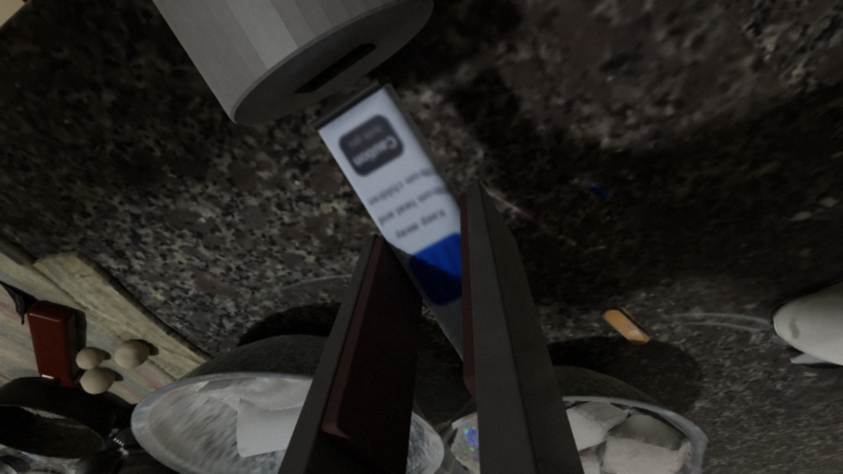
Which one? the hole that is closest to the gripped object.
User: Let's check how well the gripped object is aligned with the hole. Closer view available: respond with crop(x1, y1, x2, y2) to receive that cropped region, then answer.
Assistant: crop(160, 0, 540, 380)
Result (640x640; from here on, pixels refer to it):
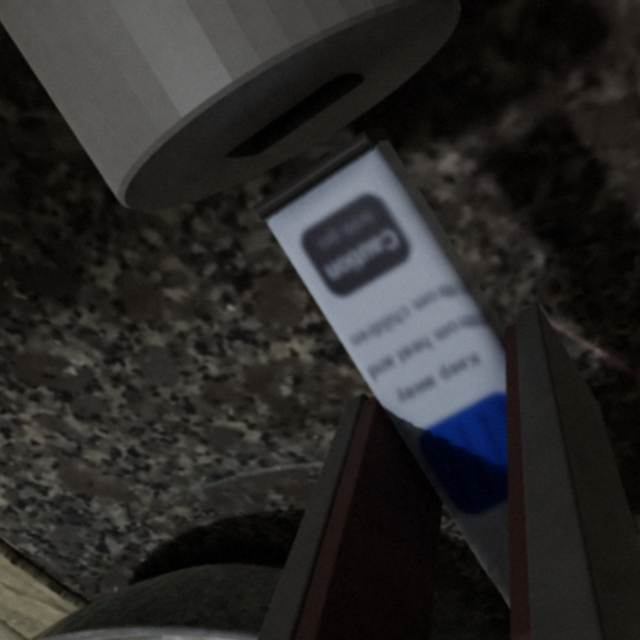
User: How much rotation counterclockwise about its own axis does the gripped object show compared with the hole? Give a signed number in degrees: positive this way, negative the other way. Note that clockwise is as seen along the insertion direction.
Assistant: 0
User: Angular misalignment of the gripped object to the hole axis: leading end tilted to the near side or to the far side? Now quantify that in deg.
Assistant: near side, 1°
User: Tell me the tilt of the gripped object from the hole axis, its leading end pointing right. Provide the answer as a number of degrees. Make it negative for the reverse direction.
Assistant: -1
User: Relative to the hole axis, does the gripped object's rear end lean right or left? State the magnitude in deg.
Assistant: right, 1°
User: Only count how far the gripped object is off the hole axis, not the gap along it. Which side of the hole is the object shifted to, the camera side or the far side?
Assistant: The camera side, 3.4 mm.
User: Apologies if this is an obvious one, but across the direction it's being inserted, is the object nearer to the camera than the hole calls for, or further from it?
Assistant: nearer
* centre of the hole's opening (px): [296, 117]
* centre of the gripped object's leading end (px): [319, 166]
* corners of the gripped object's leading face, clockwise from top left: [249, 206], [364, 129], [386, 127], [281, 198]
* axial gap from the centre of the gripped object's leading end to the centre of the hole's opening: 7.8 mm
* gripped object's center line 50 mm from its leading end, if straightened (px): [487, 458]
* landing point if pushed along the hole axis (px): [289, 115]
